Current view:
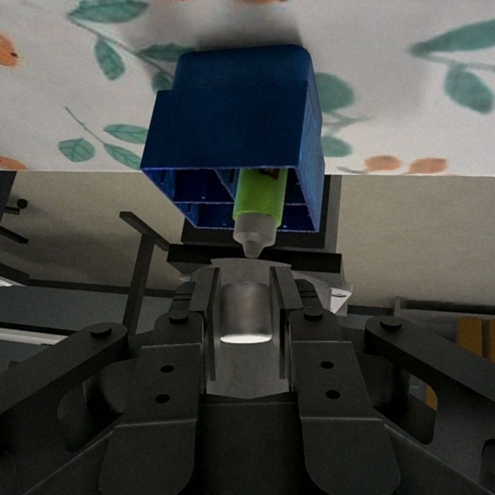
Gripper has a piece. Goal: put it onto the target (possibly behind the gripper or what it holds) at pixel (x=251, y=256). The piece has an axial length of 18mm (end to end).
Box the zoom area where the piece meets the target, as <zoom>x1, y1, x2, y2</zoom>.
<zoom>160, 220, 310, 370</zoom>
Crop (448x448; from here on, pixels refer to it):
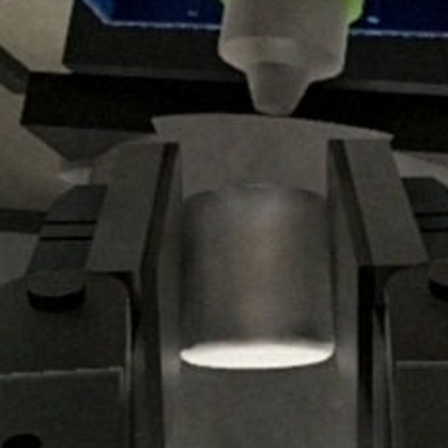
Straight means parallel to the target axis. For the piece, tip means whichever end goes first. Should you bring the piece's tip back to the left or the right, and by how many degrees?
The right, 9°
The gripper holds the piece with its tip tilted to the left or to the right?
The tip is tilted to the left.
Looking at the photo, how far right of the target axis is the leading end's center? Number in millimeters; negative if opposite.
-0.7
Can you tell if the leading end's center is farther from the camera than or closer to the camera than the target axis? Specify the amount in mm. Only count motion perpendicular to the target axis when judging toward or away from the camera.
3.9 mm farther
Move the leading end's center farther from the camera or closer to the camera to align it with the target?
closer
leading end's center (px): (254, 203)
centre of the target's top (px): (273, 109)
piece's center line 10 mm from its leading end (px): (255, 286)
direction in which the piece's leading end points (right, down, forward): [-0.02, -0.94, 0.33]
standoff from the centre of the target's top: 10.8 mm
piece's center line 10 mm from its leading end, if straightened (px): (242, 286)
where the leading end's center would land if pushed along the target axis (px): (266, 117)
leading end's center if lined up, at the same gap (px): (260, 197)
